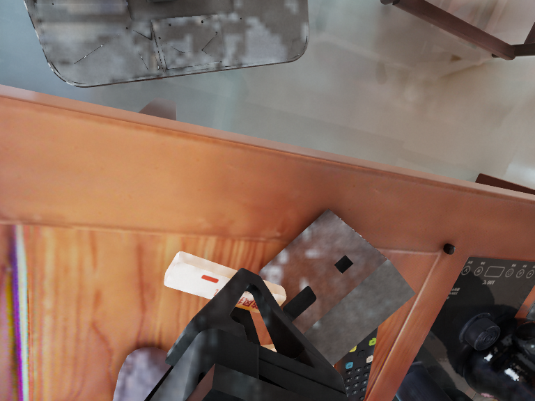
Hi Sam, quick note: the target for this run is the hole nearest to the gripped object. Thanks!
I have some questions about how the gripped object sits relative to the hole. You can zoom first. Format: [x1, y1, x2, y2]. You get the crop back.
[160, 200, 340, 380]
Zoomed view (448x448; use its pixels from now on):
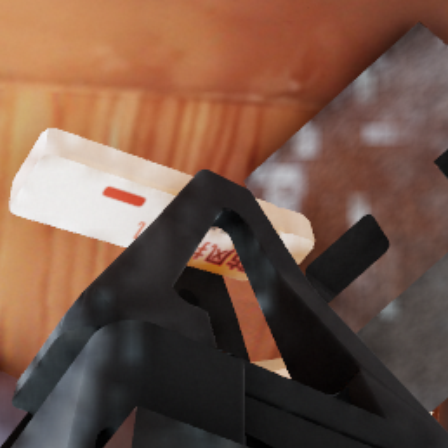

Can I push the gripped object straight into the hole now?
No. Tilt the gripped object's tail end 17° up in the image and 8° towards the camera, pivoting on its leading end. Roll it 9° counterclockwise, as seen from its tail end. Shift the gripped object 7 mm up in the image and 10 mm towards the camera. Then slide it straight in.

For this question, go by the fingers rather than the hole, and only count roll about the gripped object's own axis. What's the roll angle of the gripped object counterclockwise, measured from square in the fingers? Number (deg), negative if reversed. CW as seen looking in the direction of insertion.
0

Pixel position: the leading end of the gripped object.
(294, 254)

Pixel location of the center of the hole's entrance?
(346, 258)

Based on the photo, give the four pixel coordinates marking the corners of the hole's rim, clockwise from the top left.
(302, 270), (369, 210), (392, 246), (320, 310)

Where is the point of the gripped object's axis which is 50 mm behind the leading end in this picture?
(119, 197)

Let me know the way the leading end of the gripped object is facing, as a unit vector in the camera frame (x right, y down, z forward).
[0.83, 0.40, 0.39]

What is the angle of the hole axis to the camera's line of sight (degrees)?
45°

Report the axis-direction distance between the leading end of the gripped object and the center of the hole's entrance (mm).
6 mm

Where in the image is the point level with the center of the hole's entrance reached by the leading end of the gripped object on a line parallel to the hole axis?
(307, 264)

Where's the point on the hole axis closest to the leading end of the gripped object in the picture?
(333, 248)

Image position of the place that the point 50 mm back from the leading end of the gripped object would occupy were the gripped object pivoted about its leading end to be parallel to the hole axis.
(161, 151)
